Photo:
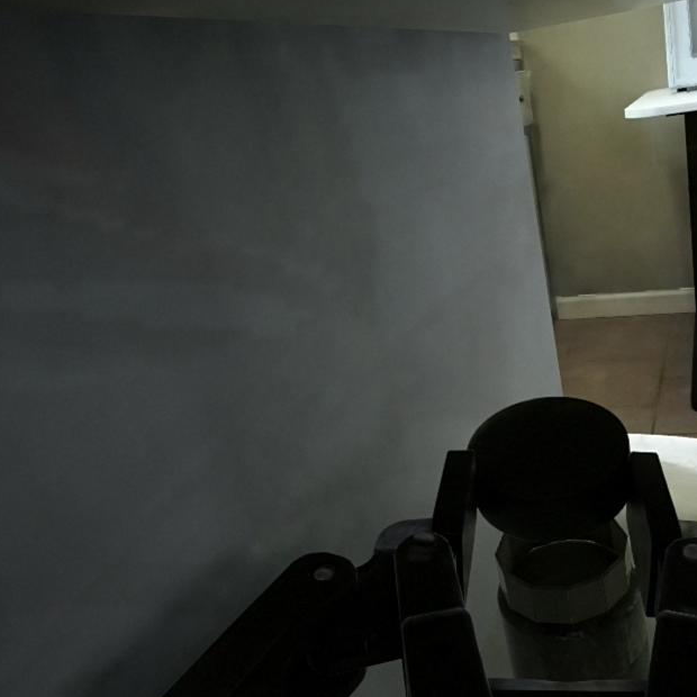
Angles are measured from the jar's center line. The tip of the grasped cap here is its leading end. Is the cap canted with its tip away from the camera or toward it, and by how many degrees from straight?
Tip away from the camera, 11°

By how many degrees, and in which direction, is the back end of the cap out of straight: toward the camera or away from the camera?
11°, toward the camera
